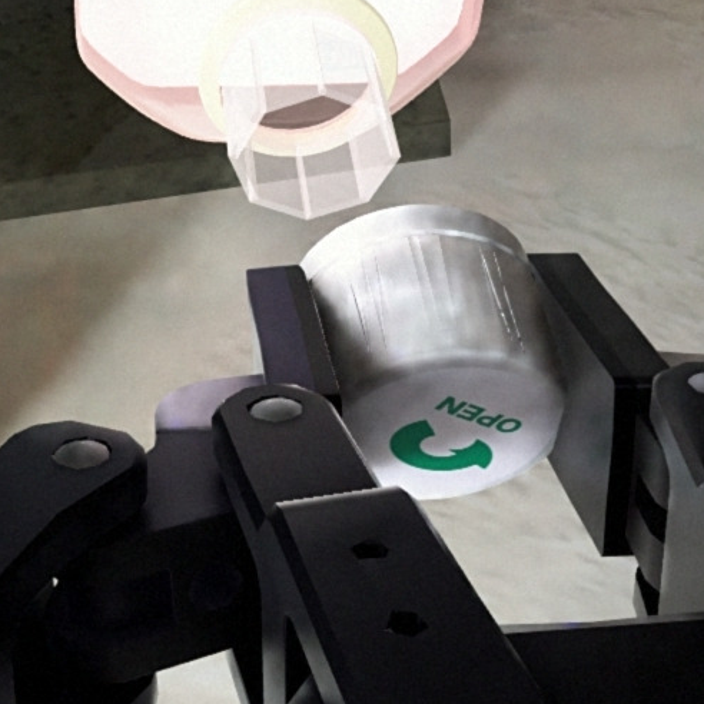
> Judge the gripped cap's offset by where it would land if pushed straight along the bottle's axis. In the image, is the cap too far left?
No
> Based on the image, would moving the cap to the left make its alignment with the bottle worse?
No
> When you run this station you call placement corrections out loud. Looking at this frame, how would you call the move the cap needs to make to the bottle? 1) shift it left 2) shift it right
1
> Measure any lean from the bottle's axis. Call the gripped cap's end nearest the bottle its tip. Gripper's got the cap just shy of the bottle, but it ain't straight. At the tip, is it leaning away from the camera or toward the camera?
Toward
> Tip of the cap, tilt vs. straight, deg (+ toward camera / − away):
3°
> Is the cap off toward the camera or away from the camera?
toward the camera
